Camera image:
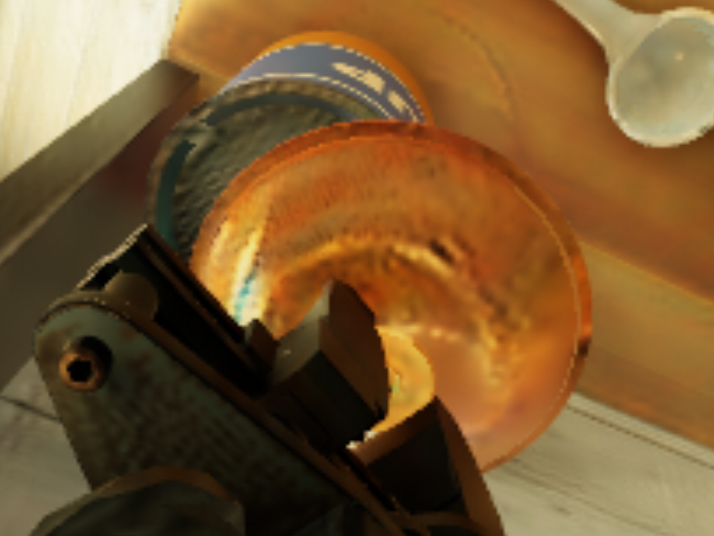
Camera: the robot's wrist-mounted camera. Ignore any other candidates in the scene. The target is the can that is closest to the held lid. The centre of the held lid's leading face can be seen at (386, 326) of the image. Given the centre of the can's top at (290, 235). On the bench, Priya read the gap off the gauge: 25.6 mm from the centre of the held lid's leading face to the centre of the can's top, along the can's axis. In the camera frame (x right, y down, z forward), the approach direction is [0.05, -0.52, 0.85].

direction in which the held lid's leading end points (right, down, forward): [0.08, -0.54, 0.84]
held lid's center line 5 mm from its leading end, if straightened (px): (385, 337)
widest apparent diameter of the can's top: 303 px
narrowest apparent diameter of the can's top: 276 px
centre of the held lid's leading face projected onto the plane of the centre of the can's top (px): (393, 279)

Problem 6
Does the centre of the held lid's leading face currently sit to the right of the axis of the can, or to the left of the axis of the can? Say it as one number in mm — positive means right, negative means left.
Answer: +26

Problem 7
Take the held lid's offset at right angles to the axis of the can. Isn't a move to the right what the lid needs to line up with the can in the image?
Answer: No

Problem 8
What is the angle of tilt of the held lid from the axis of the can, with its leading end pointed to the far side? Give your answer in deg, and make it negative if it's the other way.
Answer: -1
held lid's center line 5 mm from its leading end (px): (384, 337)

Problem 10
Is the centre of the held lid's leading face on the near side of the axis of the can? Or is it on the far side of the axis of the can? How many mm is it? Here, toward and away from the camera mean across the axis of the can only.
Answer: far side, 3 mm

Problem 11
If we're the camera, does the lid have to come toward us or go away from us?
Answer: toward us

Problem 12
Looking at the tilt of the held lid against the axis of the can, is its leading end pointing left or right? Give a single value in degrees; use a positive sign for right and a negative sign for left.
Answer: +1

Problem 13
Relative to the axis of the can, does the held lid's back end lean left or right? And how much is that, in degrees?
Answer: left, 1 degree
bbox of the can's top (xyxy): [143, 80, 436, 365]
